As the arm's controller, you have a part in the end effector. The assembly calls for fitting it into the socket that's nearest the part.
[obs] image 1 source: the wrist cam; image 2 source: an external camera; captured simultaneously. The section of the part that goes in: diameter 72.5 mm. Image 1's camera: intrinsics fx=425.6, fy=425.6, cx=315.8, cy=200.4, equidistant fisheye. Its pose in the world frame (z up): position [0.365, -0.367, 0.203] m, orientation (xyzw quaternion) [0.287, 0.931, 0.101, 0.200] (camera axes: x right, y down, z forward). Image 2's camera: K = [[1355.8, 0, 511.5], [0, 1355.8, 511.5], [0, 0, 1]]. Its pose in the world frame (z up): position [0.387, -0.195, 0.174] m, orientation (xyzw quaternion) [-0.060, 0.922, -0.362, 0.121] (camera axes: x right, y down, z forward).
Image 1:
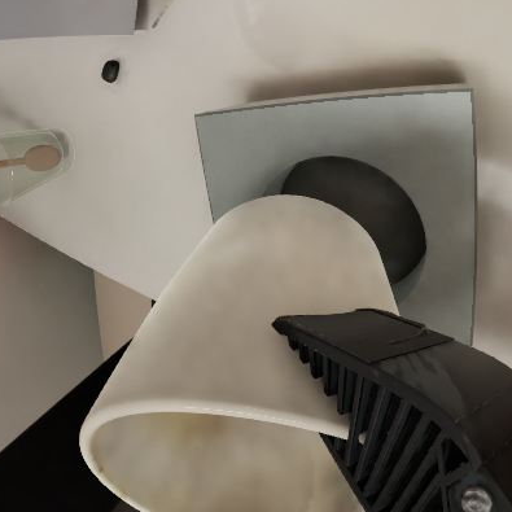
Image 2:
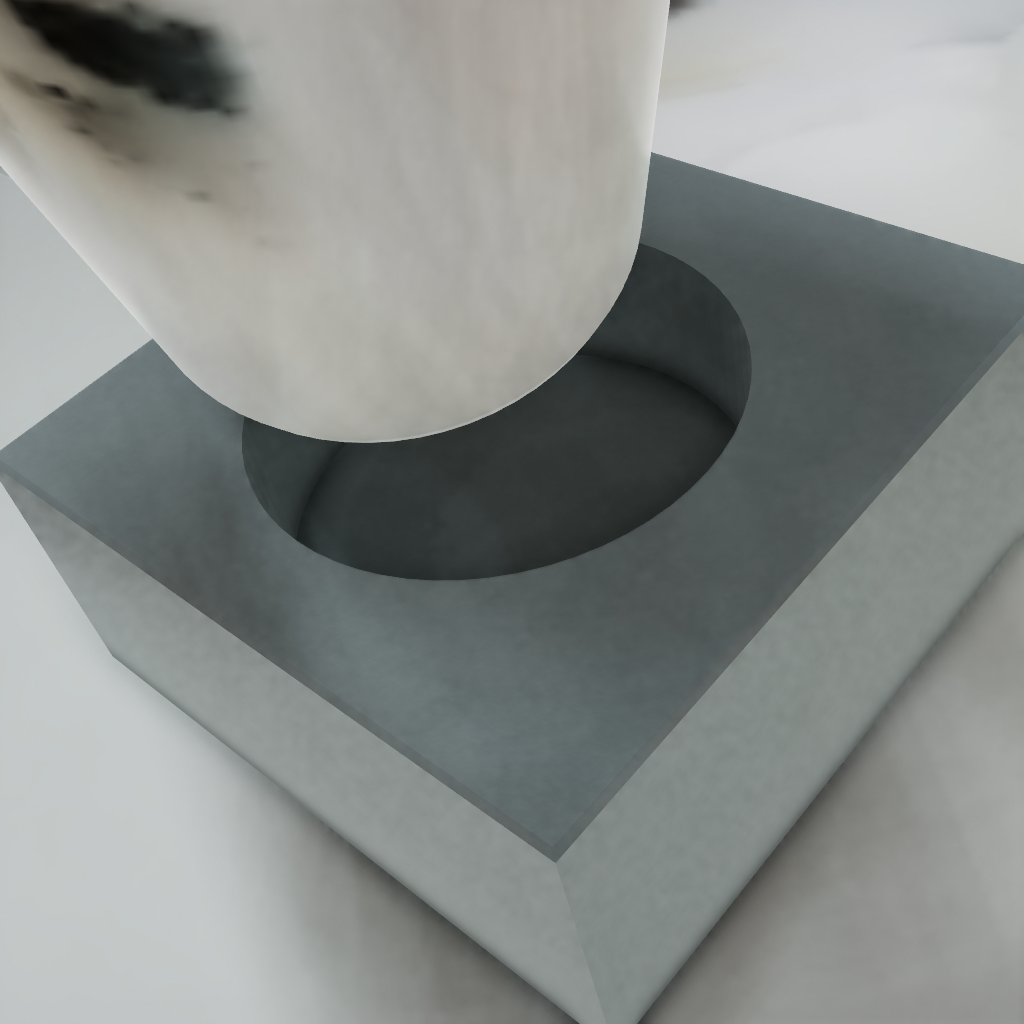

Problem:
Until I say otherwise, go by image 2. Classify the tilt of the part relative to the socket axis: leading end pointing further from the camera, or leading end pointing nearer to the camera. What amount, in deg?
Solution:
Further, 17.5 degrees
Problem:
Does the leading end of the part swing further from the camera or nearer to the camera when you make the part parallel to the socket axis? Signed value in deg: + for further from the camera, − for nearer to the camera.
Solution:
-17.5
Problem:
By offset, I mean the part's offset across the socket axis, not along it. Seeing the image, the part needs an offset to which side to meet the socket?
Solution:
The right
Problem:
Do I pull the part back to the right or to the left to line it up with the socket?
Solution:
right
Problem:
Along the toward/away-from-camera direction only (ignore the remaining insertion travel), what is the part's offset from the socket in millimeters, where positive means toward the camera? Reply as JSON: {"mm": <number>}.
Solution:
{"mm": -8}
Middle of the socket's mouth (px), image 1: [335, 244]
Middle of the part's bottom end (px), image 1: [291, 271]
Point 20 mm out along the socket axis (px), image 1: [320, 266]
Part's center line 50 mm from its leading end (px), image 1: [273, 374]
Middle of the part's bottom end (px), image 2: [393, 240]
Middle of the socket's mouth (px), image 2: [490, 383]
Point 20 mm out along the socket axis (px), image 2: [462, 271]
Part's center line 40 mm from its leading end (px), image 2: [323, 13]
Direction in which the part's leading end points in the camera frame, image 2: [0.11, 0.45, 0.89]
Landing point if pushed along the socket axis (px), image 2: [429, 364]
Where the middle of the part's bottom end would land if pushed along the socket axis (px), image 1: [310, 247]
